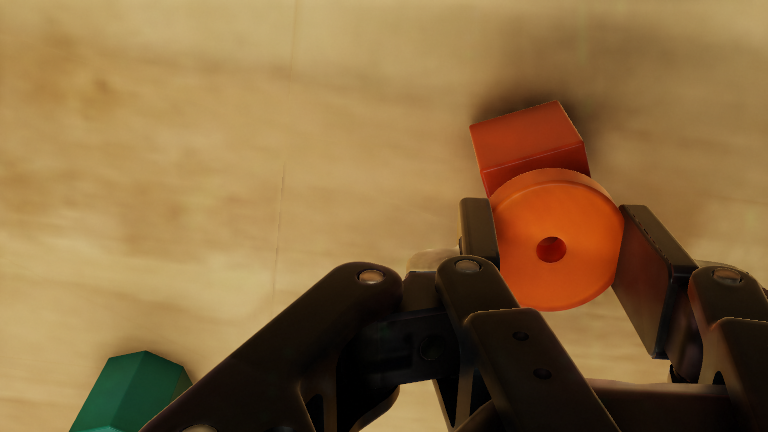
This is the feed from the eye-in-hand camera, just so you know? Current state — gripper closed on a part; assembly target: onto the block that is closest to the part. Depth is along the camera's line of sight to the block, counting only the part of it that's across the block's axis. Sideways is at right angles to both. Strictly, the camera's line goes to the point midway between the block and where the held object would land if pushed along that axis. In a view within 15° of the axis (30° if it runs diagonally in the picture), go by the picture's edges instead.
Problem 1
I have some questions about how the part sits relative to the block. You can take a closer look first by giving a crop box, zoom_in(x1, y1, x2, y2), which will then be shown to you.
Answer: zoom_in(420, 100, 660, 340)
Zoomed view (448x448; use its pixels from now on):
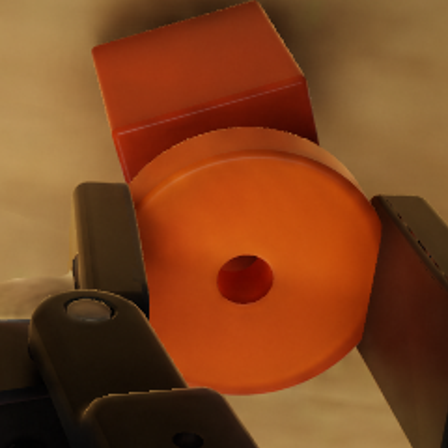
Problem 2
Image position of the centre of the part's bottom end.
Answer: (236, 248)
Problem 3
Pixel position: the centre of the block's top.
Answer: (231, 202)
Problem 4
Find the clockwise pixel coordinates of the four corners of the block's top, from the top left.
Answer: (110, 133), (308, 75), (346, 266), (163, 314)
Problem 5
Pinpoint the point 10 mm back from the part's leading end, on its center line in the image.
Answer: (248, 281)
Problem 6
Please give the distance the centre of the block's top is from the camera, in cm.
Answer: 18.3 cm
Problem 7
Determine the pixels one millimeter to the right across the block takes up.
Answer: 7.0
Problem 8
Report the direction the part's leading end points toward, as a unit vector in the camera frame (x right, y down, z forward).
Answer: [0.07, -0.41, 0.91]
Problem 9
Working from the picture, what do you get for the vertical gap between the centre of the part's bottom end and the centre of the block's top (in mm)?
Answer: 9.3 mm
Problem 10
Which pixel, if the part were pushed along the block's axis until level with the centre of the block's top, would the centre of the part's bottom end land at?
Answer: (223, 215)
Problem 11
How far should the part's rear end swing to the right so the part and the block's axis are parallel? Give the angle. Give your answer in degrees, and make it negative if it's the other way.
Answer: +1
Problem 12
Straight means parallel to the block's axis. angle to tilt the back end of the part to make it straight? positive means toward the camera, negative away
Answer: -7°
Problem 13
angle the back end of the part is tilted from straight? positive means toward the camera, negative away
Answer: +7°
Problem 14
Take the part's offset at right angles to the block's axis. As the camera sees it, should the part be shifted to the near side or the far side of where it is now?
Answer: the near side
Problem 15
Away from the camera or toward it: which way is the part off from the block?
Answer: away
